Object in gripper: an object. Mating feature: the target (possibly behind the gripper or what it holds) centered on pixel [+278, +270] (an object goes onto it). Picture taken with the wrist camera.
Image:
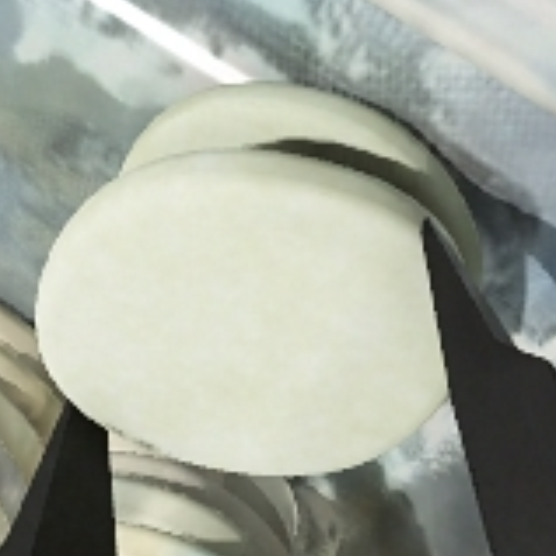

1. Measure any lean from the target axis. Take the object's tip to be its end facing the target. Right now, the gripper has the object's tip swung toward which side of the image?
Left

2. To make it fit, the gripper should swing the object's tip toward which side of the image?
Right

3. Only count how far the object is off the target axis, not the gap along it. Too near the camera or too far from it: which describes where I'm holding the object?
Too near the camera.

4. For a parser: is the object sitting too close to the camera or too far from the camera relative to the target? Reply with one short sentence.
It is too close to the camera.

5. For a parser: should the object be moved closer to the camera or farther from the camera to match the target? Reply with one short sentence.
It should be moved farther from the camera.
